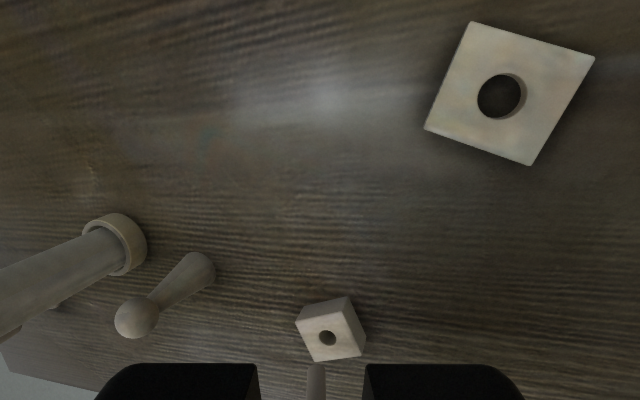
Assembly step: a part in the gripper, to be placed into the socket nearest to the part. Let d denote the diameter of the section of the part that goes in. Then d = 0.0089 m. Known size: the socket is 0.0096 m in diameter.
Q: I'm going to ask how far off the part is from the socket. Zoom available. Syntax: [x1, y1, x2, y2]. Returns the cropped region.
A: [270, 300, 370, 400]
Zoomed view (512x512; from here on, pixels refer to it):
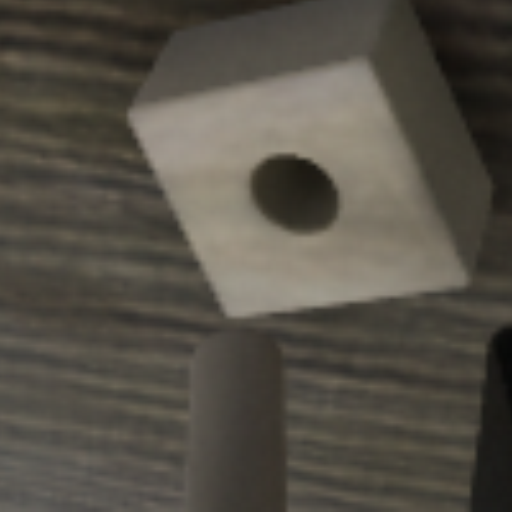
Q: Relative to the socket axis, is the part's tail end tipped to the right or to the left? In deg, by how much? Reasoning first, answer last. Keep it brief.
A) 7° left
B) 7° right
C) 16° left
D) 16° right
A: Leading end at (238, 359)
10 mm back along its center line: (236, 451)
If it were straight, that would be at (204, 445)
The difference has a component of 31.8 px to the right
At about 11.41 px/mm, that's 31.8 / 11.41 = 2.8 mm
Its tail end leans asin(2.8 / 10) = 16° that way, so its leading end points to the left
Final answer: D
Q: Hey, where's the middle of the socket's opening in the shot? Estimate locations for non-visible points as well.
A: (294, 196)
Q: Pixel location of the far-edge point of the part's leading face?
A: (225, 393)
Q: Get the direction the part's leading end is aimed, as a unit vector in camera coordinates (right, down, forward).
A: [0.01, -0.33, 0.94]
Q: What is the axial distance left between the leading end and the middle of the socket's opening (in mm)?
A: 22.7
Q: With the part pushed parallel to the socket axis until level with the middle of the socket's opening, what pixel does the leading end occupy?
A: (301, 196)
